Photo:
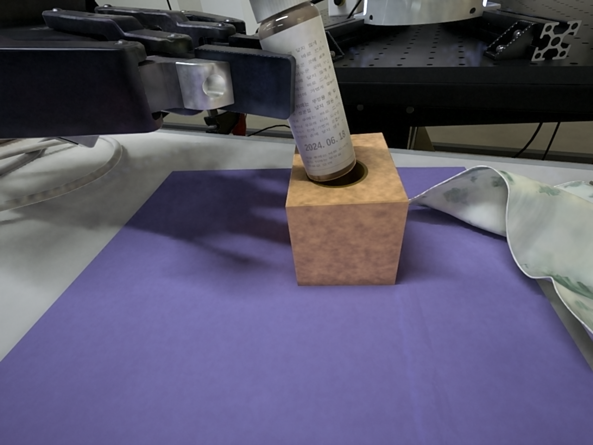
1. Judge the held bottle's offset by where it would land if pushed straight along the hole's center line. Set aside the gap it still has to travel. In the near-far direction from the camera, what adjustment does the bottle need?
Move it farther from the camera.
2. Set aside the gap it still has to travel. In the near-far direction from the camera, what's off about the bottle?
It's too near the camera.
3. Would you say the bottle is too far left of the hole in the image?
Yes
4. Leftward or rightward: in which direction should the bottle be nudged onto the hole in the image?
Rightward
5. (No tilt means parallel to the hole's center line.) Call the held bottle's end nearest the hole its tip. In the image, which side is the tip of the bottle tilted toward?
Right
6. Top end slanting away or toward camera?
away
